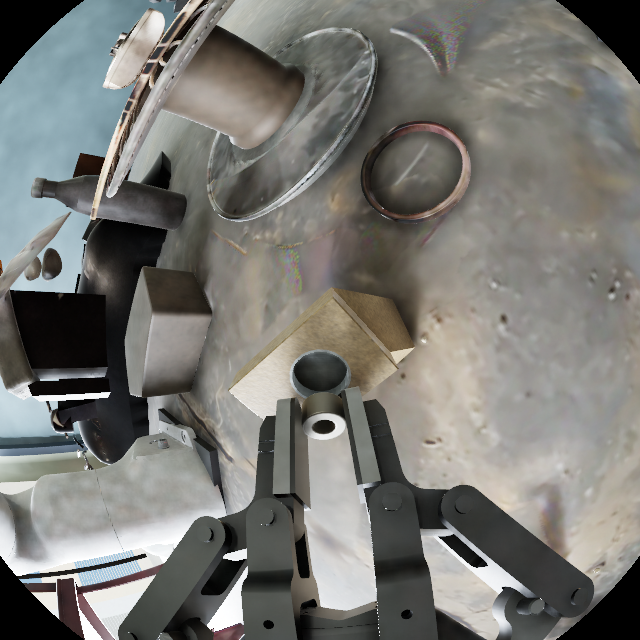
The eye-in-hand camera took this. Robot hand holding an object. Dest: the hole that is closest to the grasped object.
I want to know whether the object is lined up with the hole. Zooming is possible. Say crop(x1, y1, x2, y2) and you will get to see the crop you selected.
crop(230, 290, 410, 470)
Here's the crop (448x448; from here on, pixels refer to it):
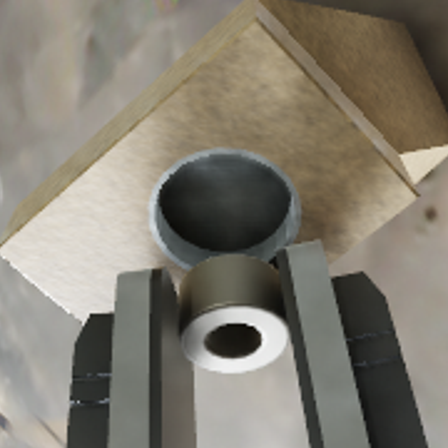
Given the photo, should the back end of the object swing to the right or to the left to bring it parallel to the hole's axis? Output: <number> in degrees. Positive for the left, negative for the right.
2.9
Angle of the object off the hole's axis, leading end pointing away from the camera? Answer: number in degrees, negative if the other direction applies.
-10.1
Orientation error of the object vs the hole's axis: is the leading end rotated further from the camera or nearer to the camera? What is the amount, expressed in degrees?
Nearer, 10.1 degrees
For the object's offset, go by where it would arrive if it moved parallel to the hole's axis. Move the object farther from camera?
No
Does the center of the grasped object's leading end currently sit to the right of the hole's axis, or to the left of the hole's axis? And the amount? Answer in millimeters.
Right, 1.0 mm
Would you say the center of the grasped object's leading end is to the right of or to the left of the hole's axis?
Right
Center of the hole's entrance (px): (224, 217)
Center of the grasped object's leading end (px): (231, 290)
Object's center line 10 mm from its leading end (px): (235, 338)
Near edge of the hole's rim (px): (224, 153)
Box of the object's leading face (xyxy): [178, 252, 284, 323]
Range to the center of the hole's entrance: 10.6 cm
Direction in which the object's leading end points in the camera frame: [-0.05, -0.49, 0.87]
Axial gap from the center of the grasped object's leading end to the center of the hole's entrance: 2.9 mm
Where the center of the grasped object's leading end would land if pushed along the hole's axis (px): (231, 279)
